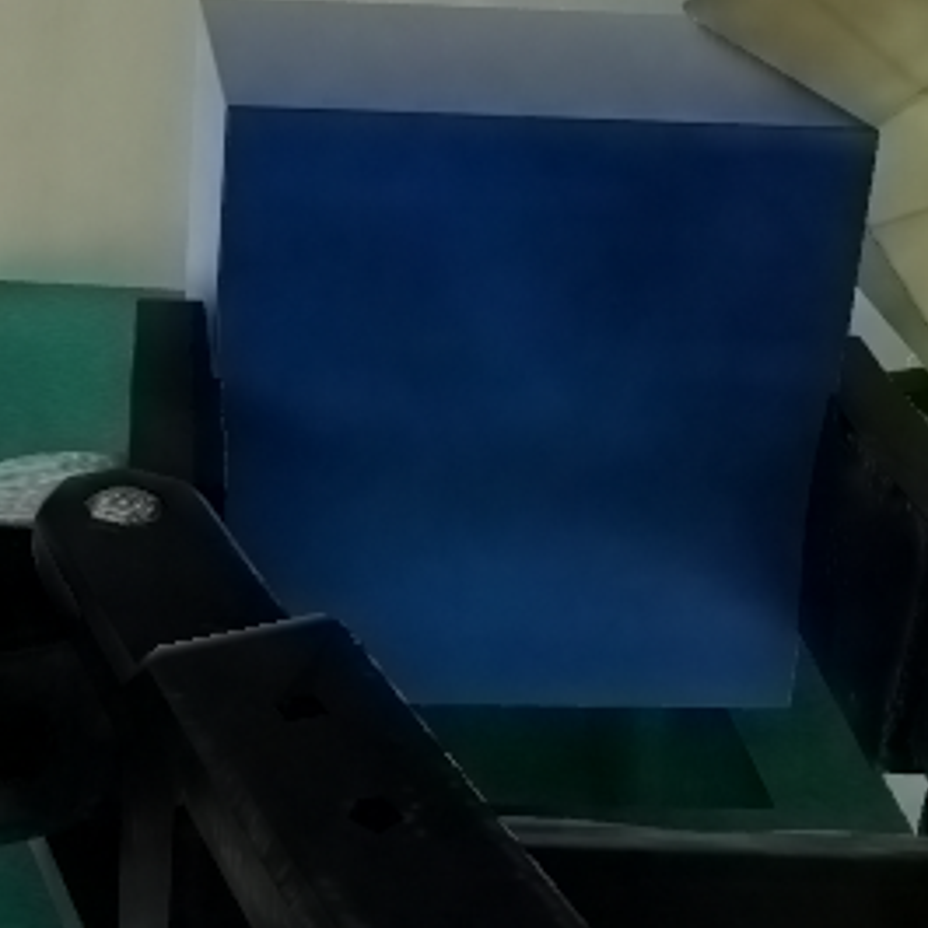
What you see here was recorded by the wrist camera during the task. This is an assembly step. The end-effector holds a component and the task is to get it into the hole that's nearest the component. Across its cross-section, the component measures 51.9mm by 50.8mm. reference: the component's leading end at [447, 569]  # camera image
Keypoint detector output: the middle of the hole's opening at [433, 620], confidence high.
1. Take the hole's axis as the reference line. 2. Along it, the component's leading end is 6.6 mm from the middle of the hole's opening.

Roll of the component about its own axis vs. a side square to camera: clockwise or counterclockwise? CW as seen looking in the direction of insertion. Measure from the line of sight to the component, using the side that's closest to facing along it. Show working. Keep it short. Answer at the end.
Across its leading end, its midline runs from [185, 564] to [703, 573]
Square to the camera, that would run from [189, 539] to [714, 599]
So it's rolled about 12° counterclockwise
Answer: counterclockwise
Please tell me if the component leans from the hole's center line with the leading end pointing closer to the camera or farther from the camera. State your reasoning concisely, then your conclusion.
If it were straight, the component would be seen about 56° from end-on
It's seen about 63° from end-on
Its tail end leans 63 - 56 = 7° farther from the camera, so its leading end points closer to the camera
Answer: closer
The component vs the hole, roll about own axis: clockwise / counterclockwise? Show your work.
Across its leading end, its midline runs from [185, 564] to [703, 573]
Matched to the hole, that would run from [186, 568] to [701, 569]
So it's rolled about 2° clockwise
Answer: clockwise
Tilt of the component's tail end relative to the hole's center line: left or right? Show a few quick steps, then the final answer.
Leading end at [447, 569]
50 mm back along its center line: [493, 74]
If it were straight, that would be at [531, 98]
The difference has a component of 42.2 px left
At about 11.26 px/mm, that's 42.2 / 11.26 = 3.7 mm
Its tail end leans asin(3.7 / 50) = 4° that way, so its leading end points right
Answer: left
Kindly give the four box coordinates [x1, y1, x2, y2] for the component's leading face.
[177, 458, 792, 710]
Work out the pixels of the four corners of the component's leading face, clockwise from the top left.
[177, 458], [635, 468], [792, 710], [196, 704]
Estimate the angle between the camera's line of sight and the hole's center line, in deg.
54°
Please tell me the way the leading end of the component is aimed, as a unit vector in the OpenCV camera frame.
[-0.05, 0.96, 0.29]
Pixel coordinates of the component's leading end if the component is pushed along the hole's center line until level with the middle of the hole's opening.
[437, 623]
